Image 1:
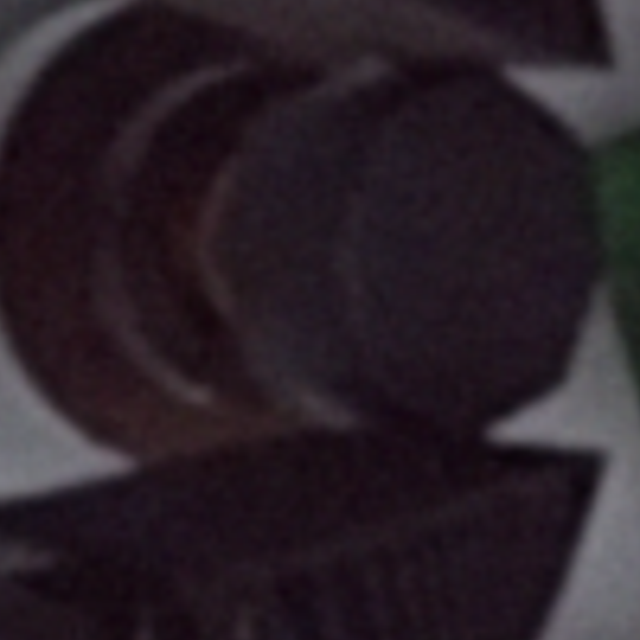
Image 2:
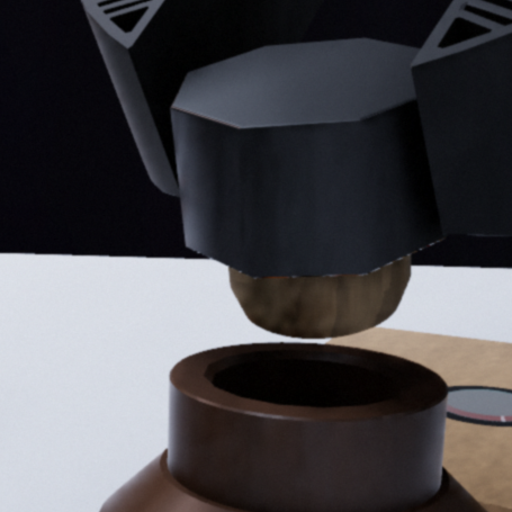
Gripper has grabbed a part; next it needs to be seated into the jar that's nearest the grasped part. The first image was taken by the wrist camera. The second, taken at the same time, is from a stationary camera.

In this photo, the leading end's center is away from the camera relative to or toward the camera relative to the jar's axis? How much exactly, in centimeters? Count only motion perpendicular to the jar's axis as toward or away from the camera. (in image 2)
away, 0.32 cm
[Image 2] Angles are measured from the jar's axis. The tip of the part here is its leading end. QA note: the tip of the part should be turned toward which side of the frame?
Left
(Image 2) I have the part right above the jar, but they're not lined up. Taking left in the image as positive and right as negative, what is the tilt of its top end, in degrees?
5°
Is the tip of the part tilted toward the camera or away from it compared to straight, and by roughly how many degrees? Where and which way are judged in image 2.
Away from the camera, 15°
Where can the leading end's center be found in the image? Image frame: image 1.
[278, 241]
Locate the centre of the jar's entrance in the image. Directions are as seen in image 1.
[278, 238]
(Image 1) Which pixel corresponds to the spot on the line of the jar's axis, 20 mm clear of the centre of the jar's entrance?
[357, 247]
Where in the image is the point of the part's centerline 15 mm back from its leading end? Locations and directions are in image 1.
[378, 247]
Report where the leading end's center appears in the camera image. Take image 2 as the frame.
[320, 302]
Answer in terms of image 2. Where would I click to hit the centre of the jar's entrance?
[306, 376]
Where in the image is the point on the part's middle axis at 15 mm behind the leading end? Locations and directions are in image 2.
[314, 191]
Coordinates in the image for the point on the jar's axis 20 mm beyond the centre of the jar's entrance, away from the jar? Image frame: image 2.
[313, 217]
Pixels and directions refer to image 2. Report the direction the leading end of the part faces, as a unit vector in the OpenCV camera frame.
[0.15, 0.87, 0.46]
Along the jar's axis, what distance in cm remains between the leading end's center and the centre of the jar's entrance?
0.87 cm
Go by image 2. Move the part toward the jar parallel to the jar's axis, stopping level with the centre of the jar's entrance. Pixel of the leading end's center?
[317, 369]
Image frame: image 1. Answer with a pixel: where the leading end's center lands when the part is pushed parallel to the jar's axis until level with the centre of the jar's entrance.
[246, 238]
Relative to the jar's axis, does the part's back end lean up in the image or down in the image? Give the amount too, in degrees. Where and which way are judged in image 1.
up, 2 degrees
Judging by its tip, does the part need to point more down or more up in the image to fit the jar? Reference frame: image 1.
up
